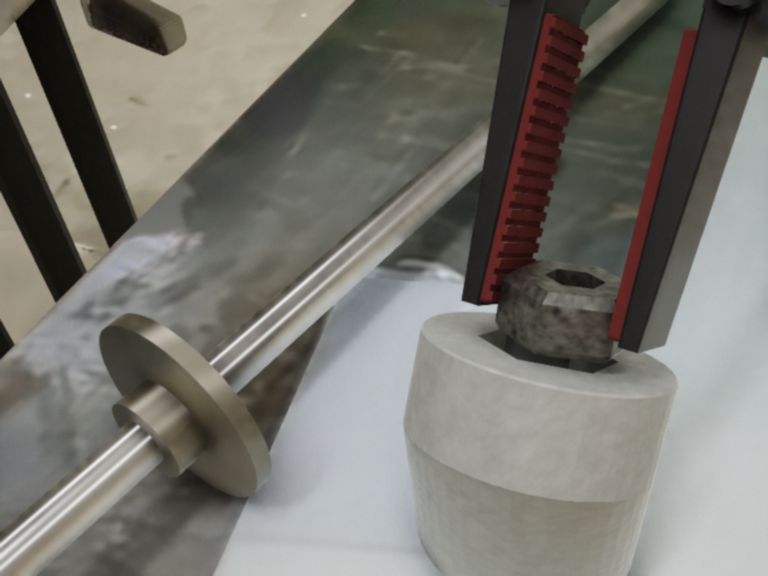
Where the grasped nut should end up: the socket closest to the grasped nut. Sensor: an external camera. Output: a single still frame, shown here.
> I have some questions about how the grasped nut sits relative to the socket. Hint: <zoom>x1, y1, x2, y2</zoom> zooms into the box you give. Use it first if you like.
<zoom>390, 220, 650, 480</zoom>
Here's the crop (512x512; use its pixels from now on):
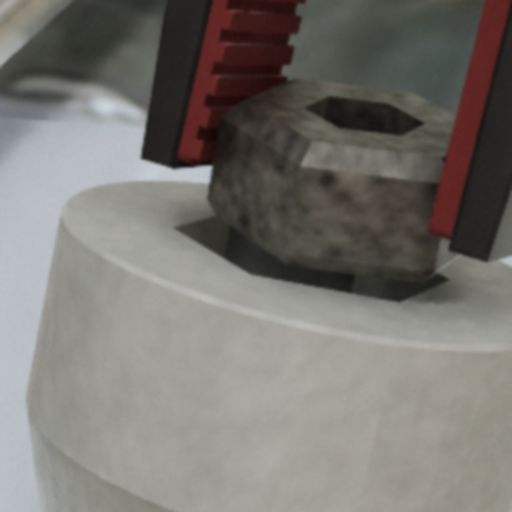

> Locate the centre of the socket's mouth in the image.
[311, 253]

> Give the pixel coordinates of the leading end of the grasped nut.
[343, 232]

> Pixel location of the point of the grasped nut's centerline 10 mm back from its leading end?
[356, 157]

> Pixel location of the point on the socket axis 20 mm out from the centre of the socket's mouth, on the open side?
[344, 101]

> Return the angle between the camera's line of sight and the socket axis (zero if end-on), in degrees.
76 degrees

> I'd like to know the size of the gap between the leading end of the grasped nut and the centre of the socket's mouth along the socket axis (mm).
4.0 mm

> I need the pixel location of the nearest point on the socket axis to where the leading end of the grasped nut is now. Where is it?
[317, 223]

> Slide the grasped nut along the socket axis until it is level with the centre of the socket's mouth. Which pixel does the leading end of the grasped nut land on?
[336, 262]

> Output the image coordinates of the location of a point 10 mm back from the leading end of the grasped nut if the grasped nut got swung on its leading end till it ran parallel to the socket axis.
[360, 155]

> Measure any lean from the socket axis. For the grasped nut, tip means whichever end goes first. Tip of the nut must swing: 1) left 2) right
1

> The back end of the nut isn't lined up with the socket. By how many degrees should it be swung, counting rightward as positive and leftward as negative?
+2°

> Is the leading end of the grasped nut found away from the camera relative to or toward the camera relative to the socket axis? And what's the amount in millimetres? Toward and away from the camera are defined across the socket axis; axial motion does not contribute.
toward, 1.3 mm

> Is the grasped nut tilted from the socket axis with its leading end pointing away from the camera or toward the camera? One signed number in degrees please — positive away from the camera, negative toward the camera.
7

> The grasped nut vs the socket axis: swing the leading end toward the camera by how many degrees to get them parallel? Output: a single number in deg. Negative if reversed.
7

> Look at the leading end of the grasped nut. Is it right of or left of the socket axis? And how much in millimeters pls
right, 3.3 mm

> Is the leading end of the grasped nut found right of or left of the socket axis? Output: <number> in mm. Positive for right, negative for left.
3.3
